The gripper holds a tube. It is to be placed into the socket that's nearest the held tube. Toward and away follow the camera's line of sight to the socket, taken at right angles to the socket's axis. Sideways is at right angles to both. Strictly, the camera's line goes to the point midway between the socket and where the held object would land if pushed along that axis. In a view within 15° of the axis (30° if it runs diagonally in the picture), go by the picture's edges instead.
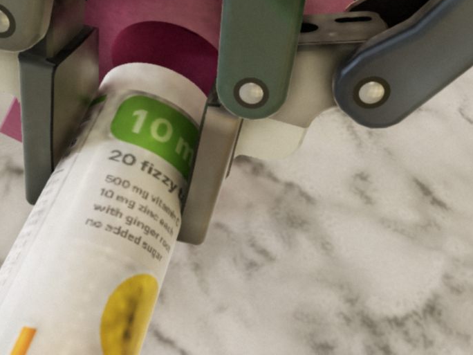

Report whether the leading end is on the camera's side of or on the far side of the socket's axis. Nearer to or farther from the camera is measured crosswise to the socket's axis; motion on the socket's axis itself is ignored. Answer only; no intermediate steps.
Far side
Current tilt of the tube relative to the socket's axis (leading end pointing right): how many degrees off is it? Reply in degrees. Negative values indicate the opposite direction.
0
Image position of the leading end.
[158, 106]
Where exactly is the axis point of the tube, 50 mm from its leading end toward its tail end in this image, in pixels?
[76, 300]
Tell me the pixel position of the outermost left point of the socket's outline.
[112, 45]
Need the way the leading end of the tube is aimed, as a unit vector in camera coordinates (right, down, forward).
[0.17, -0.79, 0.59]
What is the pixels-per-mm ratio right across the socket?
4.1
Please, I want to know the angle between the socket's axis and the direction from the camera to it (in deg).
48°
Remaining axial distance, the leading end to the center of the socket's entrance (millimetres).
8 mm
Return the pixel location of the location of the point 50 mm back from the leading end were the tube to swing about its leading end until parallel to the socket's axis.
[76, 301]
